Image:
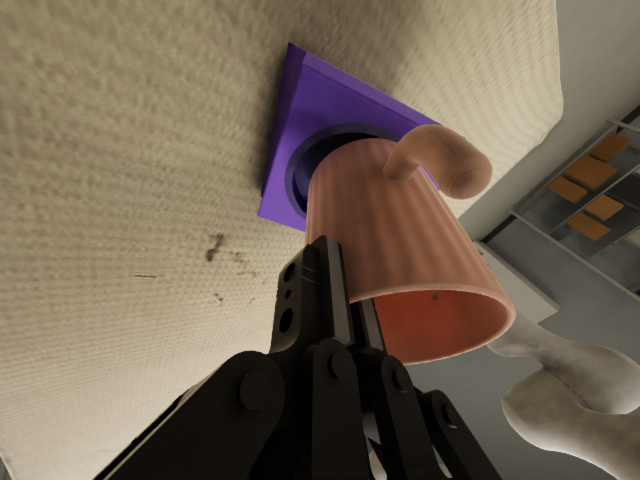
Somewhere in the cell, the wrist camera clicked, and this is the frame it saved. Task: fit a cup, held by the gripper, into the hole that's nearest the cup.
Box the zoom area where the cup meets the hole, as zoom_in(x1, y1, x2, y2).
zoom_in(210, 90, 530, 410)
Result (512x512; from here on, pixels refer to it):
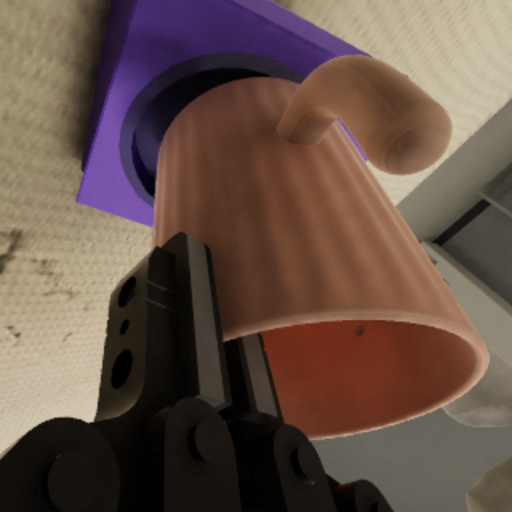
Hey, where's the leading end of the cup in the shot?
(246, 163)
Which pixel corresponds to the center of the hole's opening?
(221, 159)
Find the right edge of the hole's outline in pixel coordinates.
(318, 150)
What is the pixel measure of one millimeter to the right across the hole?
2.3
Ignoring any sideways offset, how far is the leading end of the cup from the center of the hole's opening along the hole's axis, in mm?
6 mm
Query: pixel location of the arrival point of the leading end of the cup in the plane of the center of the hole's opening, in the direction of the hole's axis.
(245, 154)
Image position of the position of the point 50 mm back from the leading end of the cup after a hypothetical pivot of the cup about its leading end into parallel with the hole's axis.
(254, 256)
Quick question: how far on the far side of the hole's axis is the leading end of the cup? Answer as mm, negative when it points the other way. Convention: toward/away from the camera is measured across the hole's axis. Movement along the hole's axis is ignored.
-1
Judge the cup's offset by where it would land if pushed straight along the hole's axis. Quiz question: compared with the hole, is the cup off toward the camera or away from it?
Toward it
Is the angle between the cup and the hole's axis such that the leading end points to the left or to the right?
Left
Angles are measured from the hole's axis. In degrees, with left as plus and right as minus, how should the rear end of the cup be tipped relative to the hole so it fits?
+4.9°
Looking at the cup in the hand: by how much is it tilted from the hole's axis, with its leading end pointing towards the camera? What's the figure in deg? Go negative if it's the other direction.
-1.1
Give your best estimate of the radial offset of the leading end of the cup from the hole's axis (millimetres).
10 mm
